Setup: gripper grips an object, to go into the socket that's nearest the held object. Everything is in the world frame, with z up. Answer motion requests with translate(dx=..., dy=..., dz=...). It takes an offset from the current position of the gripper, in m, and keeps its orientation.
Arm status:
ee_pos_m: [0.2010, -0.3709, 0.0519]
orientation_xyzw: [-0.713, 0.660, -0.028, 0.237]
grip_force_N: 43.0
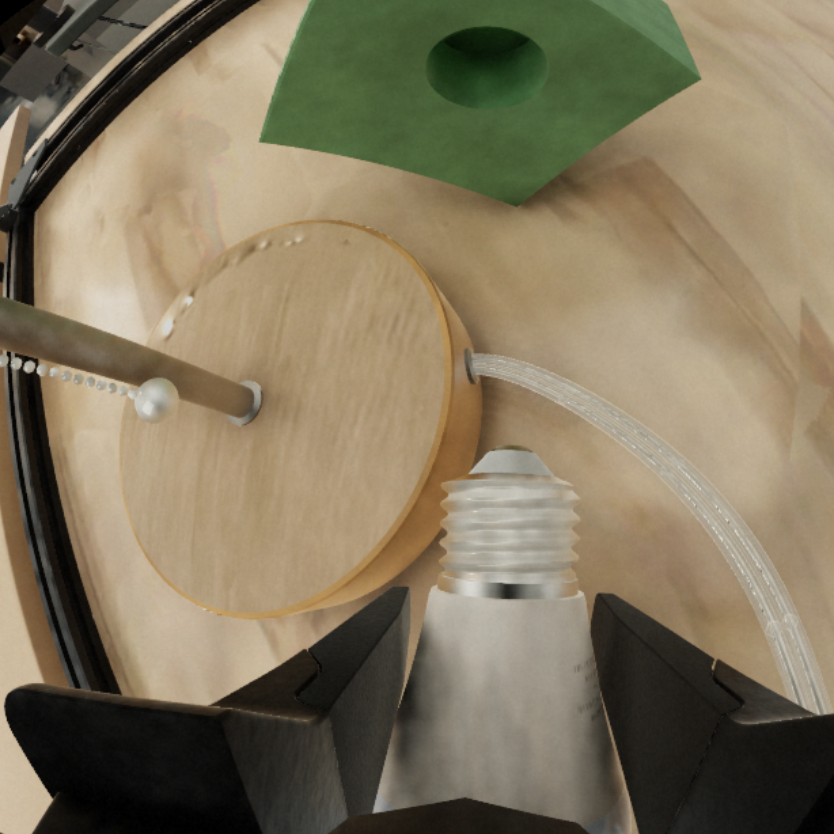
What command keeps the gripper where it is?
translate(dx=0.0000, dy=0.0000, dz=0.0000)

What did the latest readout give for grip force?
43.0 N
